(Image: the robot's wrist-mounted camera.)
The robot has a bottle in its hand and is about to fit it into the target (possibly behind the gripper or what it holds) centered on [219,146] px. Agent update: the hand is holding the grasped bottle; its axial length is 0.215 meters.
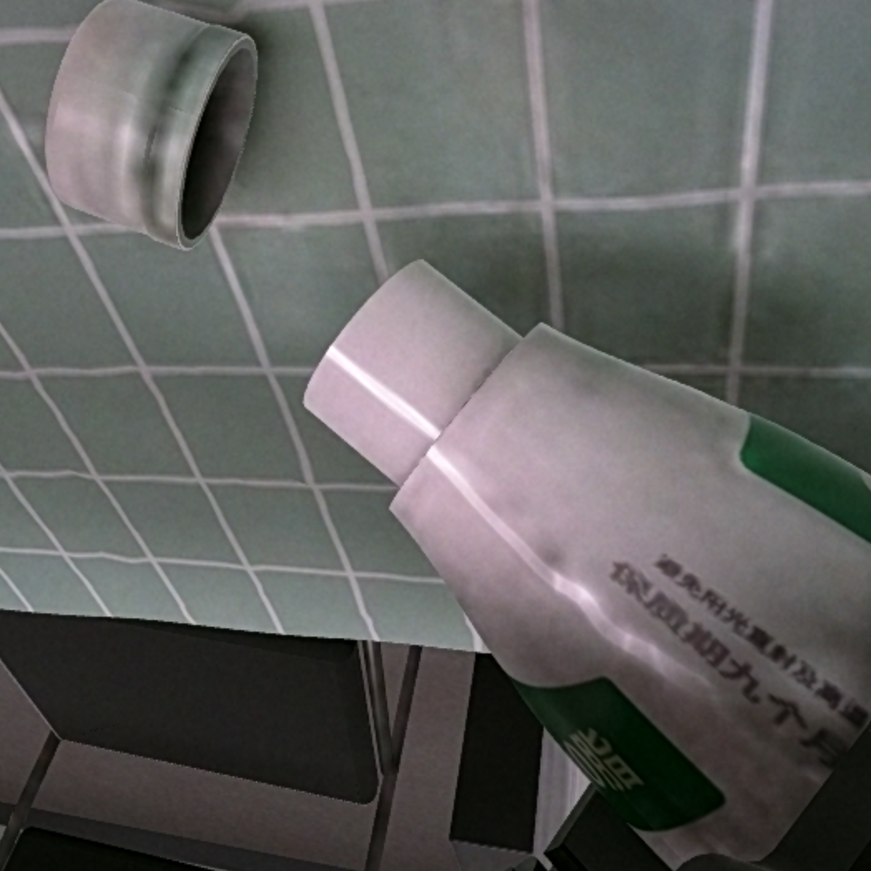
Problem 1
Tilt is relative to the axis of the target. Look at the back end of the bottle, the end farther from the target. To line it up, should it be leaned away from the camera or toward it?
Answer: Away
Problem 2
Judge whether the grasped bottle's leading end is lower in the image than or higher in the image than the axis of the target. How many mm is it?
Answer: 21.4 mm lower
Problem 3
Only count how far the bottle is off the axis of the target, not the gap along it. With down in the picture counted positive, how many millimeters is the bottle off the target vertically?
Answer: 21.4 mm
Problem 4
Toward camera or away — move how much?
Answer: 13.0 mm away from the camera.
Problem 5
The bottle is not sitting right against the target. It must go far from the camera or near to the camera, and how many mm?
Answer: Far from the camera, by 13.0 mm.
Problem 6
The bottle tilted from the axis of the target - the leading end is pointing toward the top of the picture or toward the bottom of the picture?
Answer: up
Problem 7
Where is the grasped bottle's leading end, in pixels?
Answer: (366, 335)
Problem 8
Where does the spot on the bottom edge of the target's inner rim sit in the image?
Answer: (189, 240)
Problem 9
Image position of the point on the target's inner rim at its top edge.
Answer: (250, 50)
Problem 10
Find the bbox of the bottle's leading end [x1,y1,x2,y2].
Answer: [303, 259, 426, 407]
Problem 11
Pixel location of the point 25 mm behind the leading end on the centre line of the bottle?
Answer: (488, 435)
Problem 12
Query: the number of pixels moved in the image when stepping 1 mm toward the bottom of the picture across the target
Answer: 5.9
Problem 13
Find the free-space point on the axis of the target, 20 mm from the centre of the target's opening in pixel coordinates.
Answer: (329, 185)
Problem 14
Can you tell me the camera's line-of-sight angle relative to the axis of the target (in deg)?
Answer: 77
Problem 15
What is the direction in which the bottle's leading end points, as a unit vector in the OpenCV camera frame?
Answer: [-0.76, -0.62, 0.18]
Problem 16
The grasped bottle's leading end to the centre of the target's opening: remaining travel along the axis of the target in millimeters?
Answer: 34.6 mm
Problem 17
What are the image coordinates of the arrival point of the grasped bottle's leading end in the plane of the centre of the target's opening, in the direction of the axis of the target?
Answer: (161, 264)
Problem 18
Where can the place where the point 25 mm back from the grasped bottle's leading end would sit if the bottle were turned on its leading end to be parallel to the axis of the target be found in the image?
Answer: (513, 386)
